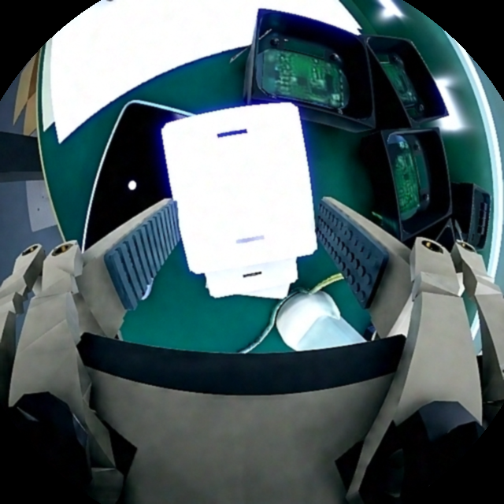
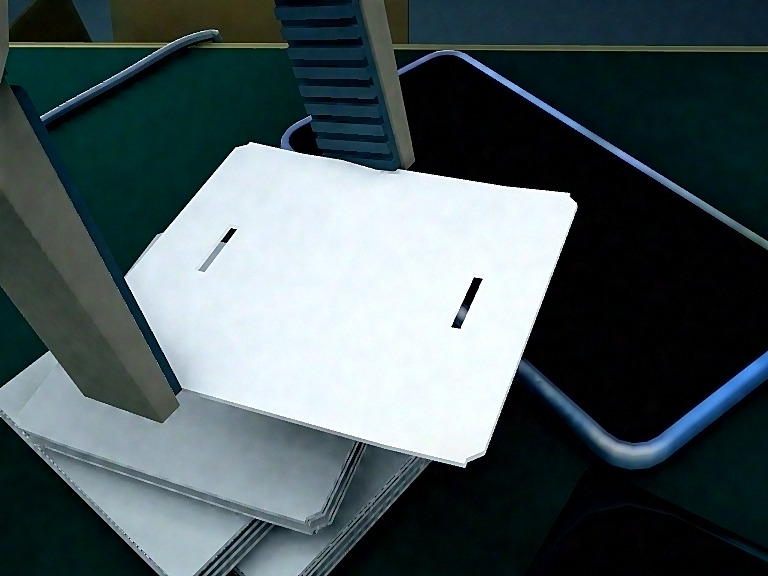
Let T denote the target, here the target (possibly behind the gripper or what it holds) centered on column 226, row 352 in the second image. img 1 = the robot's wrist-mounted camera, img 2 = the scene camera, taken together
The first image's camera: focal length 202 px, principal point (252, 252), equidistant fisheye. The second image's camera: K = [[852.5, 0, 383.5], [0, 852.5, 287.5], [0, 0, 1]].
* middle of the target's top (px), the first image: (246, 240)
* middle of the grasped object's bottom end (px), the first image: (241, 186)
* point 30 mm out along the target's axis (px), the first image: (251, 253)
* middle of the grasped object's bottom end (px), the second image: (336, 277)
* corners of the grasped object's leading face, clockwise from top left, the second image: (267, 151), (549, 197), (439, 464), (95, 366)
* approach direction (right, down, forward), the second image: [0.12, 0.67, 0.74]
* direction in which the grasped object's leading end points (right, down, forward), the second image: [0.10, 0.71, 0.70]
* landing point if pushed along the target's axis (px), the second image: (363, 388)
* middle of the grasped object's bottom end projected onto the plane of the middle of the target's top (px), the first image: (237, 187)

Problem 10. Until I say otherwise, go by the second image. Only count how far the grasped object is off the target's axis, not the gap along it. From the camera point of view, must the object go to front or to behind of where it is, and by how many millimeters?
To behind, 23.0 mm

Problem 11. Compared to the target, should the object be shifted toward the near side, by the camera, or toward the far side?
Toward the far side, 23.0 mm.

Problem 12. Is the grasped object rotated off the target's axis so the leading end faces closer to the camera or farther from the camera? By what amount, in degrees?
closer, 3°

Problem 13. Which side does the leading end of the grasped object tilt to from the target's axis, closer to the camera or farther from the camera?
closer

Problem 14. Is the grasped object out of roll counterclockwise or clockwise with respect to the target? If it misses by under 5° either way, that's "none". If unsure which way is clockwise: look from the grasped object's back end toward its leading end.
none

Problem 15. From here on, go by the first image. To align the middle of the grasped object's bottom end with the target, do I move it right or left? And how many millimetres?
right, 5.6 mm
